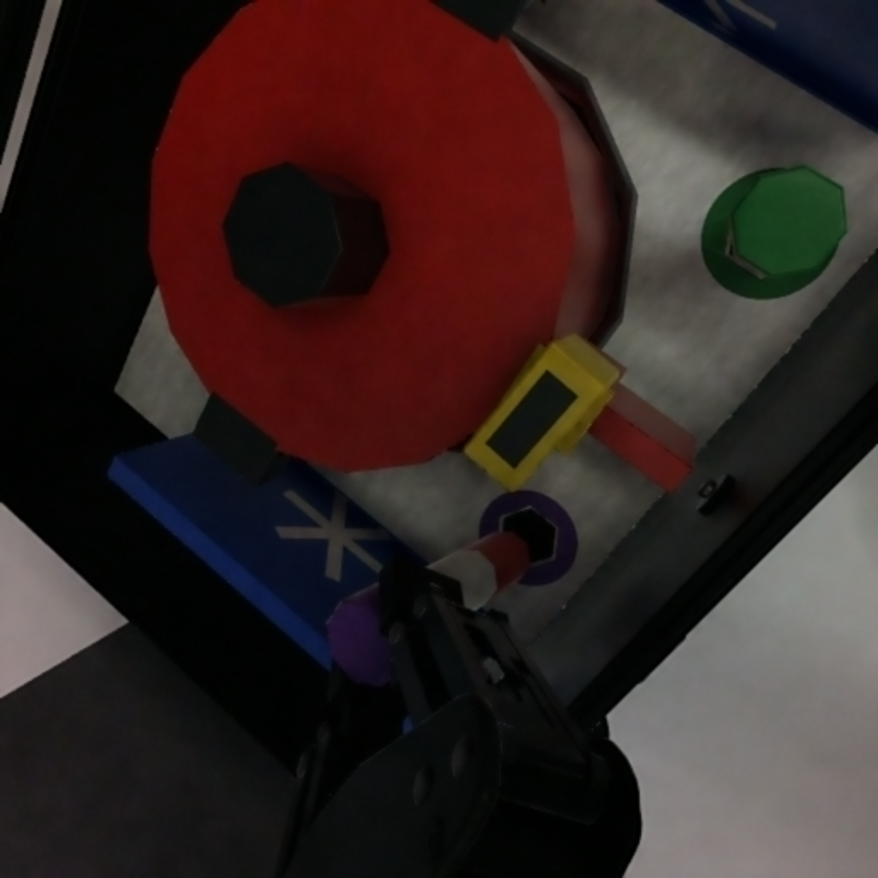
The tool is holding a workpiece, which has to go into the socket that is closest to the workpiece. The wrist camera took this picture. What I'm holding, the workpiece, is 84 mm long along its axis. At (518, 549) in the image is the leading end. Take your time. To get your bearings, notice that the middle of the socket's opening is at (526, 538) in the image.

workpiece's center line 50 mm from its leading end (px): (438, 596)
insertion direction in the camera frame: [0.37, -0.22, 0.90]
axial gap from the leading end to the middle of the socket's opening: 2.1 mm
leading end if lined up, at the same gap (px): (525, 541)
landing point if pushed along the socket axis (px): (520, 546)
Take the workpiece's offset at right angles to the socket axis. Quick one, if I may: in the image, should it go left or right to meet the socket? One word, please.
right
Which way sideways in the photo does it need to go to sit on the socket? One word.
right
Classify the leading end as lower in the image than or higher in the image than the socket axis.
lower
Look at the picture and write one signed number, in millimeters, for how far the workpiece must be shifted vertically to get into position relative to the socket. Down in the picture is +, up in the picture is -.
-3.1 mm
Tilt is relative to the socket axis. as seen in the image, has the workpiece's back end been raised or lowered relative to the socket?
it's been raised.
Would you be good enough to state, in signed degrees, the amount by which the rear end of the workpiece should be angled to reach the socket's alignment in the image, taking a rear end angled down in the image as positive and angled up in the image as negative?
+5°
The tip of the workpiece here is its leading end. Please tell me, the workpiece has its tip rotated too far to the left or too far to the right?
Too far to the right.
